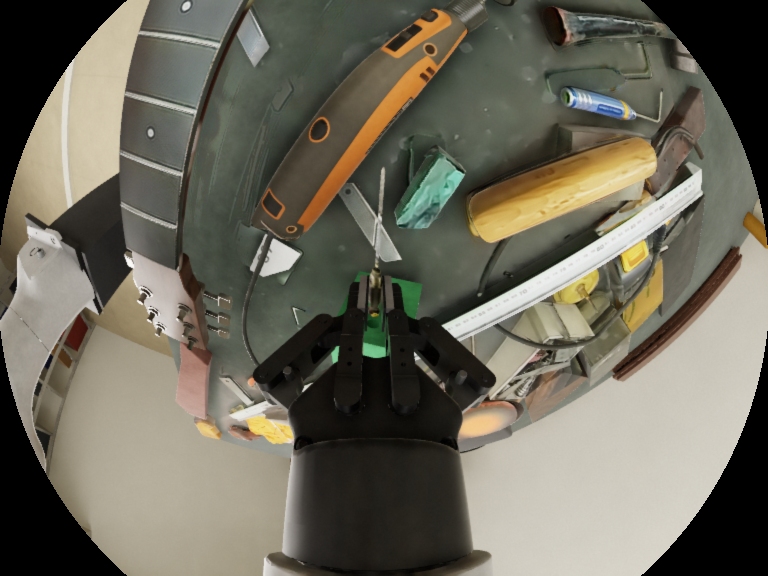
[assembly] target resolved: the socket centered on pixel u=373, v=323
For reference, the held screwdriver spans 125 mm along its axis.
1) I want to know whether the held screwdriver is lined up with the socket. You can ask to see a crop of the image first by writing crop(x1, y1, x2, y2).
crop(310, 250, 410, 350)
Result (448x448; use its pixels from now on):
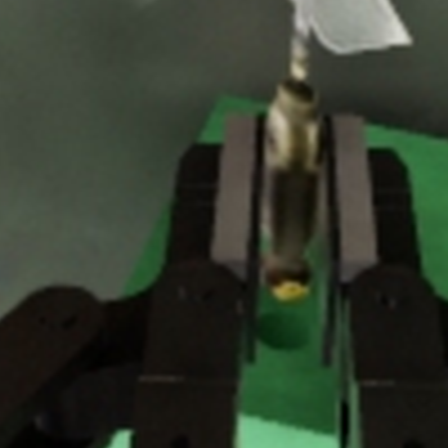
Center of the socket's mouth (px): (282, 331)
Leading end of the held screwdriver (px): (285, 287)
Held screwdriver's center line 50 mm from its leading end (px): (297, 90)
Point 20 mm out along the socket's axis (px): (286, 255)
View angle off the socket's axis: 39°
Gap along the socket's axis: 0.10 cm
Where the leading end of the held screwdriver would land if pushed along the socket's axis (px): (285, 290)
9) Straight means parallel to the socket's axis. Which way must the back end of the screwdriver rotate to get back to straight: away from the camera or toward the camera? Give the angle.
Away from the camera, 5°
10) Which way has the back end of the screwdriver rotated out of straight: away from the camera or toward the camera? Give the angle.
Toward the camera, 5°
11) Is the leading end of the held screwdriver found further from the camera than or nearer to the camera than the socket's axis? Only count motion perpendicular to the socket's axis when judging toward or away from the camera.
Further
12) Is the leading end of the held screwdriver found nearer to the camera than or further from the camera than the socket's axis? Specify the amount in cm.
Further, 0.96 cm
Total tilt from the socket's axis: 5°
